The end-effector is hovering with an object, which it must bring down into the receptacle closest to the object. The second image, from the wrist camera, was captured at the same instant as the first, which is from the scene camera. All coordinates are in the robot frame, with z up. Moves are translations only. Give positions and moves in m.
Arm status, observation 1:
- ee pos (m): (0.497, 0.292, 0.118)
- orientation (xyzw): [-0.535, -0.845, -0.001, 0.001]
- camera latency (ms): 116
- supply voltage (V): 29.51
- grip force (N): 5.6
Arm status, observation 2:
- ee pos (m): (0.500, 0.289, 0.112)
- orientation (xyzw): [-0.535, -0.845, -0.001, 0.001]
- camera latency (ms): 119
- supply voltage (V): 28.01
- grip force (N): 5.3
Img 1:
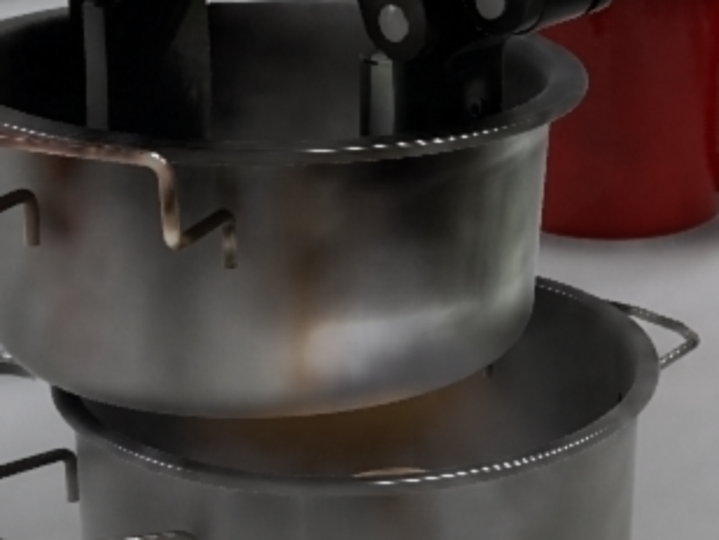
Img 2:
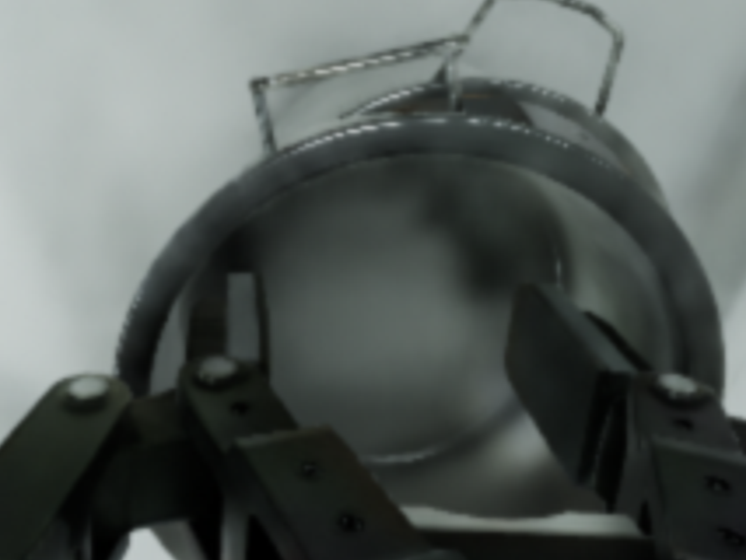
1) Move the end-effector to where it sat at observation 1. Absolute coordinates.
(0.497, 0.292, 0.118)
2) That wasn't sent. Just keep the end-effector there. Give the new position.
(0.500, 0.289, 0.112)
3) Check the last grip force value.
5.3 N
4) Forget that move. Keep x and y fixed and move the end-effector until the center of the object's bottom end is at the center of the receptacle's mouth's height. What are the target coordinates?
(0.500, 0.289, 0.110)
